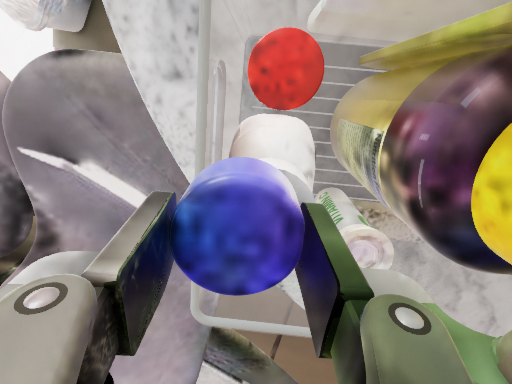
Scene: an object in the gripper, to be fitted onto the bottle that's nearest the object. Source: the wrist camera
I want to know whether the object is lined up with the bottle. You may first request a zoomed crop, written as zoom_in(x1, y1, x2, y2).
zoom_in(70, 50, 360, 340)
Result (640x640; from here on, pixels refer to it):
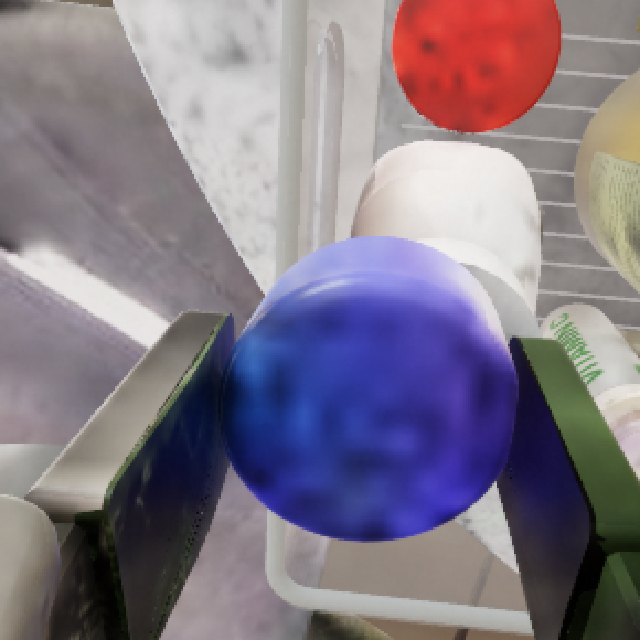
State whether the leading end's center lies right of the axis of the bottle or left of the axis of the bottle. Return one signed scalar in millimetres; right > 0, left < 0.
-9.1
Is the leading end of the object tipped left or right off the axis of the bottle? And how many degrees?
3.7 degrees left
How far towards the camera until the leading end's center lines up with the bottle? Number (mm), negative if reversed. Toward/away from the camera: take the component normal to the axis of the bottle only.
-2.3
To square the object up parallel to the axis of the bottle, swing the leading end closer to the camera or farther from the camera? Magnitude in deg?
5.1 degrees farther
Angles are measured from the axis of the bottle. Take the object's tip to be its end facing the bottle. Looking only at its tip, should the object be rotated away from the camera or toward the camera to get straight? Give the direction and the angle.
Away from the camera, 5.1°
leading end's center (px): (376, 362)
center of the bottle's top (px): (435, 370)
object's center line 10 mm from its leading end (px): (373, 398)
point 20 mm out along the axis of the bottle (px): (433, 434)
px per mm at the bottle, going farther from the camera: 5.8
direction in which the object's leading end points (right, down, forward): [-0.01, -0.41, 0.91]
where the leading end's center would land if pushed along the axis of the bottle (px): (379, 349)
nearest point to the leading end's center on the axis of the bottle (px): (434, 385)
